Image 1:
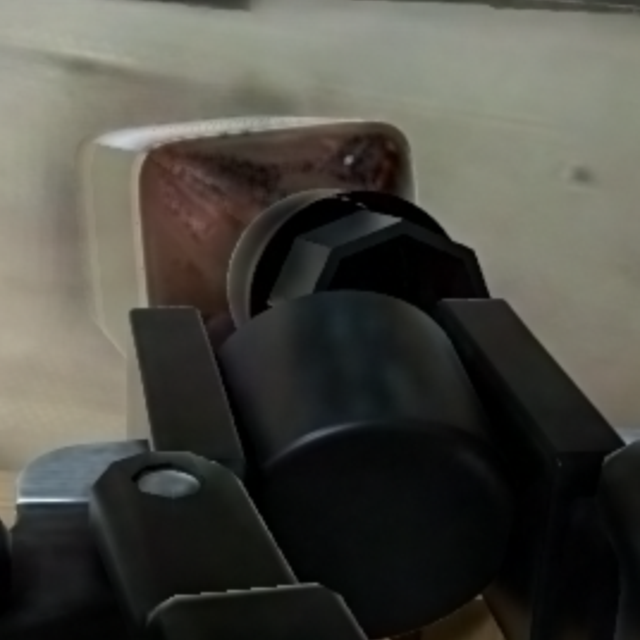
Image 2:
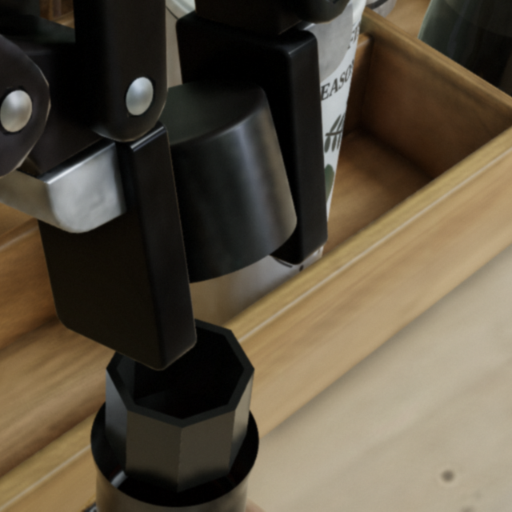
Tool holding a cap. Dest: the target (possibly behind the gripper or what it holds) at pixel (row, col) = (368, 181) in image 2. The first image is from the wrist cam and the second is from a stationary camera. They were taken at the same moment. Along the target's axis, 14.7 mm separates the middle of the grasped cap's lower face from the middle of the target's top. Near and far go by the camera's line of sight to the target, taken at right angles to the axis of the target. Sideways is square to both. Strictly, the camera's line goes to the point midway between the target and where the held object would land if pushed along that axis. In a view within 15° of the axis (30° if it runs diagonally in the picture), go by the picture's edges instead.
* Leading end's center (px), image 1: (327, 399)
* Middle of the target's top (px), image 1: (399, 320)
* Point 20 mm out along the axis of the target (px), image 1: (462, 348)
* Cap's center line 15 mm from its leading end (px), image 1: (359, 501)
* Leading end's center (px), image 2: (211, 240)
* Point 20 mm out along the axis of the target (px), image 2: (188, 274)
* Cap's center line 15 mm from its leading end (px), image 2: (182, 147)
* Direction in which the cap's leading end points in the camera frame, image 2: [0.23, 0.88, 0.42]
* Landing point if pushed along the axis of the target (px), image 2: (205, 307)
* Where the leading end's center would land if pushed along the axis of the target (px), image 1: (292, 374)
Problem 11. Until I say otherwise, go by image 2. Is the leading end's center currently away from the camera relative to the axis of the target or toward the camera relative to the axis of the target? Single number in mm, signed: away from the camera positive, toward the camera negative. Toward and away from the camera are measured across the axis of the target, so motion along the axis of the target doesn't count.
12.4
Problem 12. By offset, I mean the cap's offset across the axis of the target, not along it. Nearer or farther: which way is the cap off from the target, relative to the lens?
Farther
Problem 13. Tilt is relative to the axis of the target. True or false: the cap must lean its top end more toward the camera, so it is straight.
True
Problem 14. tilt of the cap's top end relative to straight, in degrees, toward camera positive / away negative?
-20°
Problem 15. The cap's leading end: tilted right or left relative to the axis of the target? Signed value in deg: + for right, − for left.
20
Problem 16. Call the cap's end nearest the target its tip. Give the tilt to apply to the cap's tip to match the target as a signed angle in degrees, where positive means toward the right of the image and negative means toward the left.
-20°
